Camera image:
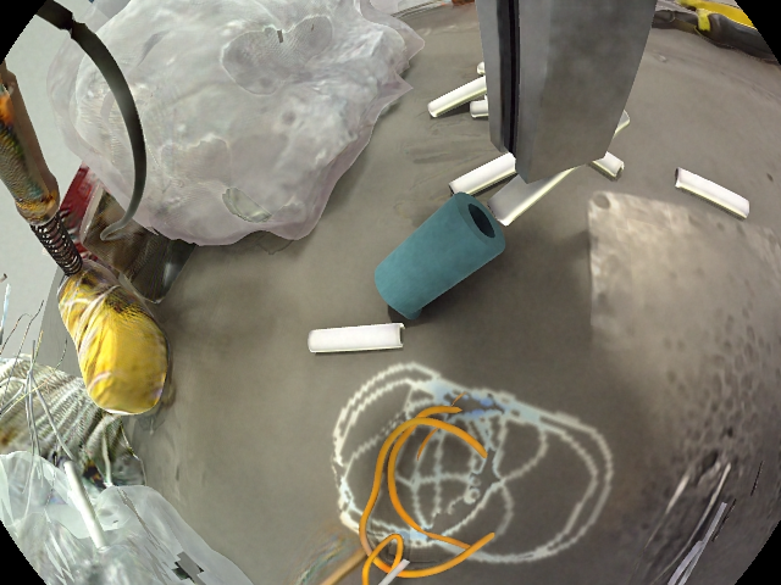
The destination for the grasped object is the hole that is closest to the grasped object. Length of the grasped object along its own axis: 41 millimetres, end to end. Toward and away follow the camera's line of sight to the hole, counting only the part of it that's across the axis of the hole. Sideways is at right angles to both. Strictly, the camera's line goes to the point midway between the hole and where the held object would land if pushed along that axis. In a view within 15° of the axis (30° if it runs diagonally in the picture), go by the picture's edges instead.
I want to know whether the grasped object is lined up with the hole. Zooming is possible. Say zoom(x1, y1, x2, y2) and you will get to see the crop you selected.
zoom(440, 170, 570, 300)
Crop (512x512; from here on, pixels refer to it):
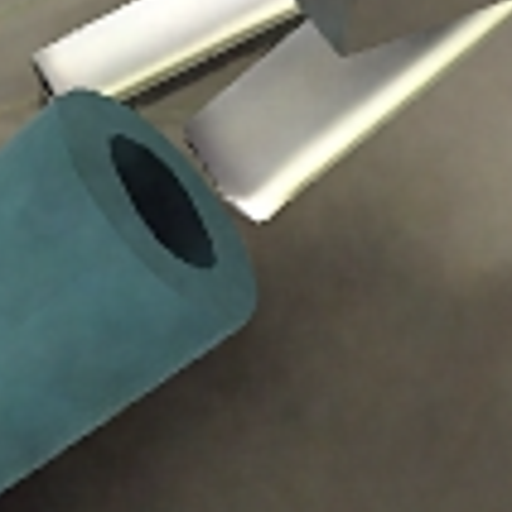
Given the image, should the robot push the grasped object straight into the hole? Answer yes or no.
No. Tilt the grasped object's back end 8° toward the camera, pivoting on its leading end. Move the grasped object 1 mm up in the image and 1 mm toward the camera. Then slide it straight in.
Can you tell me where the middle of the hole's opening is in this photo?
(163, 200)
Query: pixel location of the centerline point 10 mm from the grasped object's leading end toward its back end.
(340, 75)
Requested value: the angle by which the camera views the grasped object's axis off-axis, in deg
80
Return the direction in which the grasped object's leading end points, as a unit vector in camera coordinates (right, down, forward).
[-0.63, 0.53, 0.56]
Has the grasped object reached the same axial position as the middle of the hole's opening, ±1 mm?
No
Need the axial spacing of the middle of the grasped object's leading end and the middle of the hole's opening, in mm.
4
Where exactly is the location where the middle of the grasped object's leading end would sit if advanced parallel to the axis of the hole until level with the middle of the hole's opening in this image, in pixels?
(177, 208)
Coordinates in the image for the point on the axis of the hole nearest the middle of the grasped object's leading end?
(204, 167)
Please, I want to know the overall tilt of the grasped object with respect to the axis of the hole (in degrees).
8
